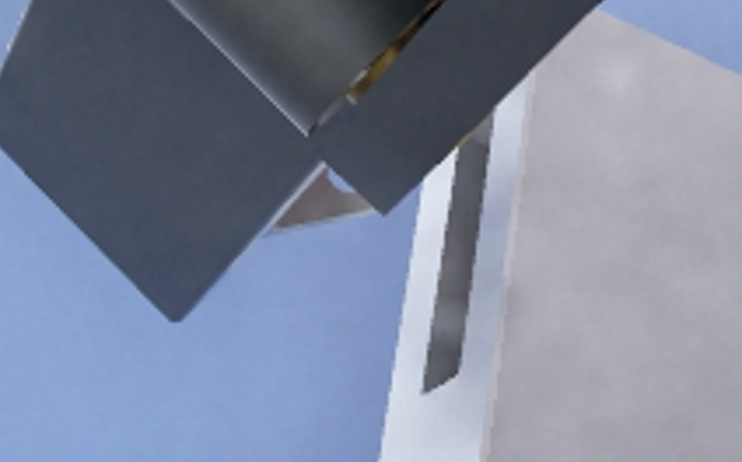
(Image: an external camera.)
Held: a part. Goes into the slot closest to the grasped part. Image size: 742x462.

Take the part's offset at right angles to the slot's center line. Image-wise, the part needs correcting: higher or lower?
Lower
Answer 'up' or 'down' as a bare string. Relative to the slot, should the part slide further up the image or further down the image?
down
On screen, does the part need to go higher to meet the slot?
No
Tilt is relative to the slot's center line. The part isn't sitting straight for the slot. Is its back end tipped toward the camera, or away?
Away
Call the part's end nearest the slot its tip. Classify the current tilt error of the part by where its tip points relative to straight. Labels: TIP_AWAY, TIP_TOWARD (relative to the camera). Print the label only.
TIP_TOWARD
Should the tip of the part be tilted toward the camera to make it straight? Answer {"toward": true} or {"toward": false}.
{"toward": false}
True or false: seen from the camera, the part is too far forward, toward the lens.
True
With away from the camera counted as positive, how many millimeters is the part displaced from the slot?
-1 mm
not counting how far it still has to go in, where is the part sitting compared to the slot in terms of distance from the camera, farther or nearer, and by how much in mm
nearer, 1 mm
